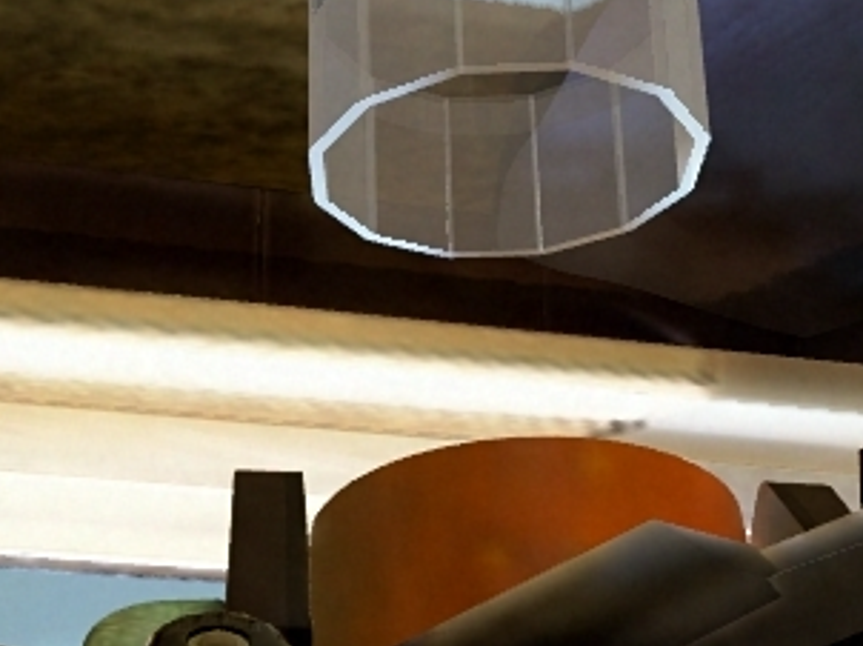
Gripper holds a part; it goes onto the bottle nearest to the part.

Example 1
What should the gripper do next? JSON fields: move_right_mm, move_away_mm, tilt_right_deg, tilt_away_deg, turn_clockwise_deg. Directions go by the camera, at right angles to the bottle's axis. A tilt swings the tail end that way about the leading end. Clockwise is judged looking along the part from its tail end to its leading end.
{"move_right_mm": -0.2, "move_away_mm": -16.7, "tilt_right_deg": -1, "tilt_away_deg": 8, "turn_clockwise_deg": 0}

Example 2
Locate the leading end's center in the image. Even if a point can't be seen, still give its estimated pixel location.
(522, 533)

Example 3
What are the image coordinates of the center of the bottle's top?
(503, 171)

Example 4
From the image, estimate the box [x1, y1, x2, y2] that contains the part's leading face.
[311, 434, 740, 612]

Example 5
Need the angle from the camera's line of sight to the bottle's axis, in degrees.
61

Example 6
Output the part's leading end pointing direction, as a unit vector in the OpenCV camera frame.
[0.02, -0.89, 0.46]

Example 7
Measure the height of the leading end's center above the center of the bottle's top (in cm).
3.41

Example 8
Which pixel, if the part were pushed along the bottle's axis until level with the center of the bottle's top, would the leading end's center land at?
(509, 243)
